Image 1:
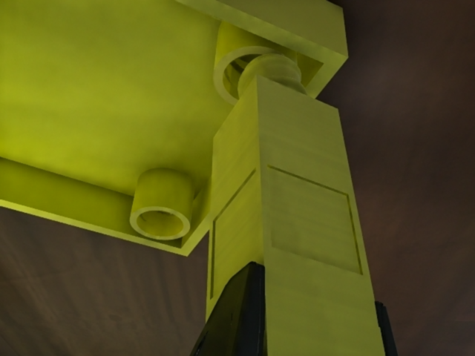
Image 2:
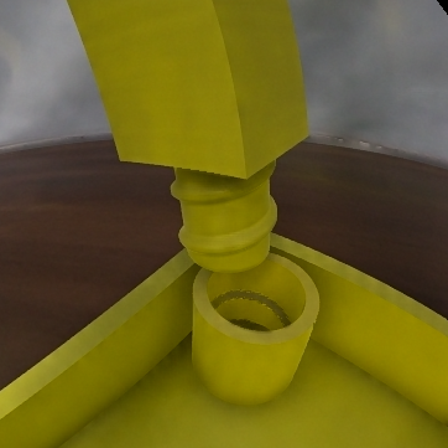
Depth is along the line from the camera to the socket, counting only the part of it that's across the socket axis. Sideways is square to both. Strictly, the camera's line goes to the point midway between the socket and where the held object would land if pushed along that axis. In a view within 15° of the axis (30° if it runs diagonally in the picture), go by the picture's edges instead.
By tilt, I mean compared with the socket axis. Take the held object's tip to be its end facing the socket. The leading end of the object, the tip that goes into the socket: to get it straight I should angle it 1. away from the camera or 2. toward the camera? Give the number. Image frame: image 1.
2
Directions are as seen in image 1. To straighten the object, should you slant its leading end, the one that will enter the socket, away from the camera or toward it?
toward
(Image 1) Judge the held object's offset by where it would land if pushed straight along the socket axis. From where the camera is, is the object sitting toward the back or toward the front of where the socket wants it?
front
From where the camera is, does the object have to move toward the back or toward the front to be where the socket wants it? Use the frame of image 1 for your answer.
back
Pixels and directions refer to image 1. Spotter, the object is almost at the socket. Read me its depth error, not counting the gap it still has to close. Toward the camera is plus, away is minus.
+8 mm
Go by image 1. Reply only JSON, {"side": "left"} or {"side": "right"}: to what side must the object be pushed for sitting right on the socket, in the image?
{"side": "left"}
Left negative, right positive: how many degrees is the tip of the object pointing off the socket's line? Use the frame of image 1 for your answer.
-3°
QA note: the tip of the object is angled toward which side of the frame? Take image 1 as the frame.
Left
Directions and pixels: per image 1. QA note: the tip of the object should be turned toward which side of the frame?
Right
